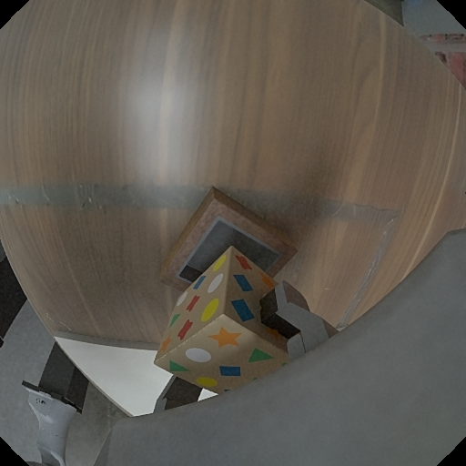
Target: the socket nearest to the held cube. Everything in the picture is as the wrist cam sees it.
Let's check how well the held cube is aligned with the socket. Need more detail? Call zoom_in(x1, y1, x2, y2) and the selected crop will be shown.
zoom_in(140, 160, 370, 390)
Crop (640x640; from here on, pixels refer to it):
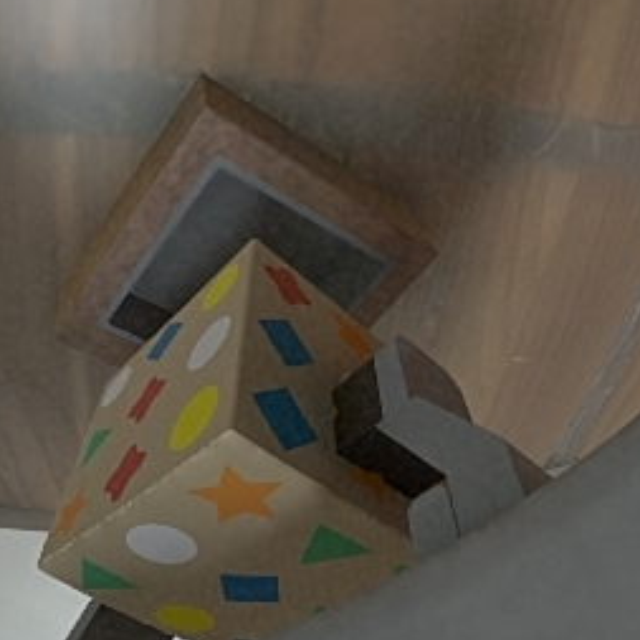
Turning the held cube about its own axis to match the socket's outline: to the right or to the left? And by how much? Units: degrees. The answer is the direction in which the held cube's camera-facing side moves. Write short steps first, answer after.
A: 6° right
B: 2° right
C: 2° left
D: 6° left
Across its leading end, its midline runs from (172, 316) to (344, 439)
Matched to the socket, that would run from (165, 324) to (352, 433)
So it's rolled about 6° to the right
Answer: D
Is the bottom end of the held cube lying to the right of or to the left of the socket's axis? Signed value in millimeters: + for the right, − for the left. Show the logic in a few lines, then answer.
Leading end at (264, 384), socket at (246, 295)
Gap along the axis ≈ 32.4 mm
Pushed straight in, it lands at (248, 298)
Its miss has a component of 0.9 px to the right
Scale that way ≈ 3.67 px/mm
Offset = 0.9 / 3.67 = 0.2 mm
Answer: +0.2
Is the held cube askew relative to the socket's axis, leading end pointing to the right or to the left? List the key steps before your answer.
Leading end at (264, 384)
50 mm back along its center line: (251, 569)
If it were straight, that would be at (303, 580)
The difference has a component of 47.1 px to the left
At about 5.85 px/mm, that's 47.1 / 5.85 = 8.1 mm
Its tail end leans asin(8.1 / 50) = 9° that way, so its leading end points to the right
Answer: Right
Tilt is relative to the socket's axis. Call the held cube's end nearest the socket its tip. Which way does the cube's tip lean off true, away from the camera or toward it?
Away
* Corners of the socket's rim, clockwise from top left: (219, 165), (387, 265), (268, 392), (106, 322)
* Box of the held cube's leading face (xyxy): [105, 235, 428, 488]
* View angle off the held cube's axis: 40°
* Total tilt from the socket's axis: 12°
